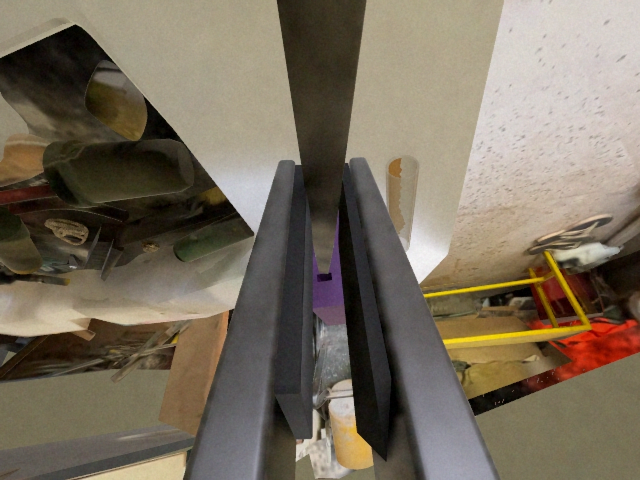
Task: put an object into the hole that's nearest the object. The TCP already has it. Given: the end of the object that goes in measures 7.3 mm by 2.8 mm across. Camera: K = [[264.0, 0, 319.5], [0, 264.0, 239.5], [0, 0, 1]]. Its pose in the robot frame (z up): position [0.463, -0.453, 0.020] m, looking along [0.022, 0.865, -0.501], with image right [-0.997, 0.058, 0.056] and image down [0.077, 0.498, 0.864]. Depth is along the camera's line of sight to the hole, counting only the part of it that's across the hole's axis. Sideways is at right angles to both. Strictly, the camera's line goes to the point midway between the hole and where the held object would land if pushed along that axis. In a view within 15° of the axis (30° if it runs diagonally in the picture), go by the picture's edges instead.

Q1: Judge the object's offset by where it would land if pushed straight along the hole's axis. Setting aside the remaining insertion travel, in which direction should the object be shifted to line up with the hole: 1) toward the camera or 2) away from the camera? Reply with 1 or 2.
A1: 2
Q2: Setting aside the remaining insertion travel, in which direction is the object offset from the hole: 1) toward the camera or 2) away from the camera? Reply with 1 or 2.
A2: 1
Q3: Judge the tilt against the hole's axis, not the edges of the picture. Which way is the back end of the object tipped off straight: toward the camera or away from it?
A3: The back end is tipped toward the camera.
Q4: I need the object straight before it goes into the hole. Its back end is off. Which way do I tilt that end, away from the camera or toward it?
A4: Away from the camera.
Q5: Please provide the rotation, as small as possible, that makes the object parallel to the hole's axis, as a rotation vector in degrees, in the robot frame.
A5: [14, 2, 12]
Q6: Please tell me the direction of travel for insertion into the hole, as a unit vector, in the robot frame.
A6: [-0.18, 0.98, 0.00]
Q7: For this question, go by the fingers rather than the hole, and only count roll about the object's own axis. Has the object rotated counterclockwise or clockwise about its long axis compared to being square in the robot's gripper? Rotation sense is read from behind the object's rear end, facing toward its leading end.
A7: Clockwise
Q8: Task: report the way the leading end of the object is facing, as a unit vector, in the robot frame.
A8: [0.03, 0.97, -0.24]
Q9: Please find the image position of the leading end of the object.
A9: (323, 271)
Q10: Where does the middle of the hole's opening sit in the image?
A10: (324, 277)
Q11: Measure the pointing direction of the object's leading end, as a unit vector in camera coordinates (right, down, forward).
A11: [0.01, 0.28, 0.96]
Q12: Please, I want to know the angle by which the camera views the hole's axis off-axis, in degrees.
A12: 25
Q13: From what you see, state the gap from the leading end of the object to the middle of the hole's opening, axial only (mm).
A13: 10.8
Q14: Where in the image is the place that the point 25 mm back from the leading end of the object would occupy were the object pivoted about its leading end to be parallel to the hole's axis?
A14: (313, 254)
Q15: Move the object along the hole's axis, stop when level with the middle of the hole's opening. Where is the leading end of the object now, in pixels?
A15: (327, 277)
